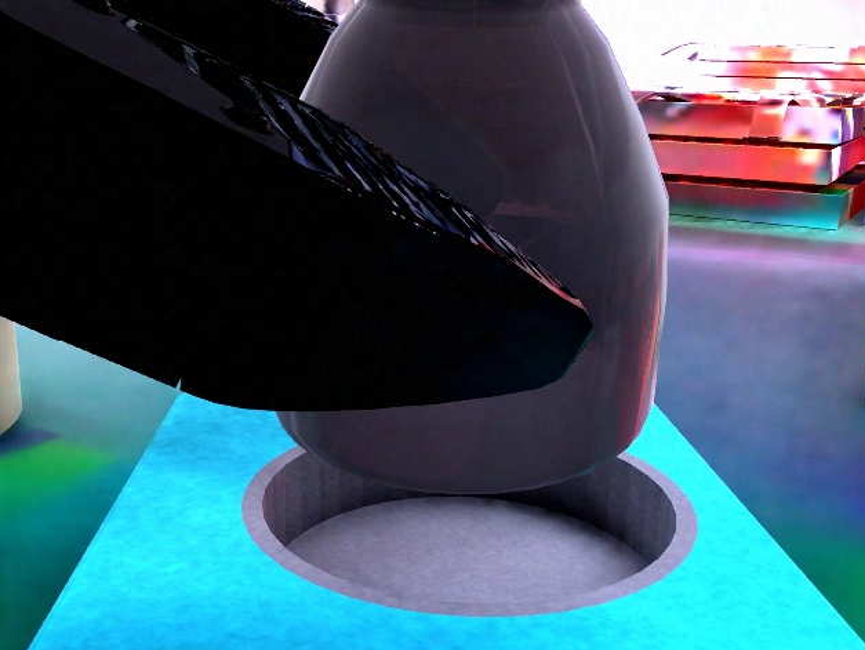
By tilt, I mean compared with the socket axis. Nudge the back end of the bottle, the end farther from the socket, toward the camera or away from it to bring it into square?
Away from it

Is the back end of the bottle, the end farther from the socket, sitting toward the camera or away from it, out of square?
Toward the camera

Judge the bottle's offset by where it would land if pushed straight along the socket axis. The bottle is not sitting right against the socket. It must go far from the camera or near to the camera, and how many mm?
Near to the camera, by 12.8 mm.

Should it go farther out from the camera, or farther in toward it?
Farther in toward the camera, 12.8 mm.

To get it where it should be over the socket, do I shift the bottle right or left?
right

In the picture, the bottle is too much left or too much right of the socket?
Too much left

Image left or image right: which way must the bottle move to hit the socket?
Image right
